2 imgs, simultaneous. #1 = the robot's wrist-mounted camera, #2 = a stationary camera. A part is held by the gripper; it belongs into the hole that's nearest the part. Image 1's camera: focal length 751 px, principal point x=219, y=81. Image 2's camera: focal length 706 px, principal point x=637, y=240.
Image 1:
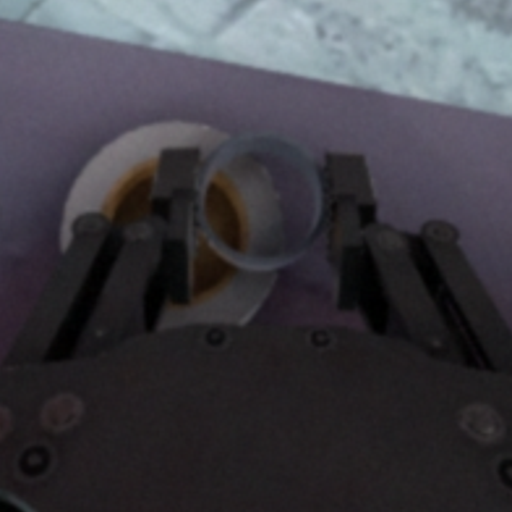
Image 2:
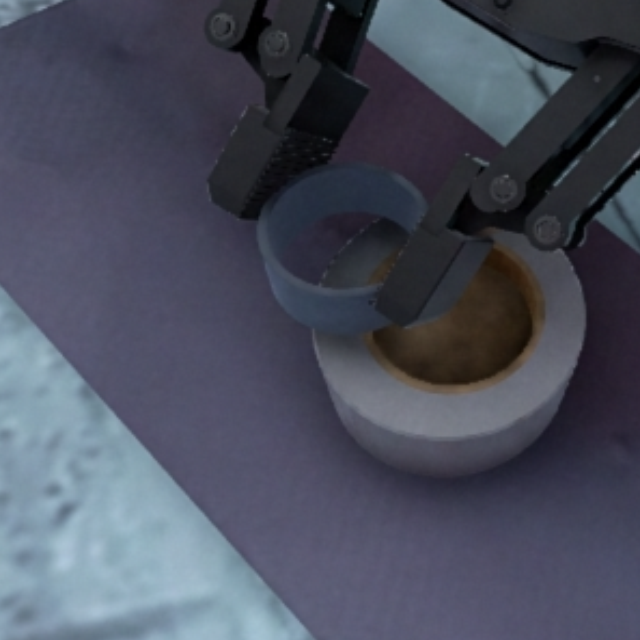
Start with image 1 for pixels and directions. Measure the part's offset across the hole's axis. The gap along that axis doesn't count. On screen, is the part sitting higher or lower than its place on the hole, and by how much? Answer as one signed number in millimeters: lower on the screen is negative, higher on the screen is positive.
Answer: +5 mm
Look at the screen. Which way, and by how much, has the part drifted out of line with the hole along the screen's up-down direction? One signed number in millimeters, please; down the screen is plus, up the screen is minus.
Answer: -5 mm
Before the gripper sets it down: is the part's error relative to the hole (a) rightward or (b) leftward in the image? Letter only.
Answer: a
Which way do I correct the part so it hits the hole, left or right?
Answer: left
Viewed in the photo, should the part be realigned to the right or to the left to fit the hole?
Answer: Left
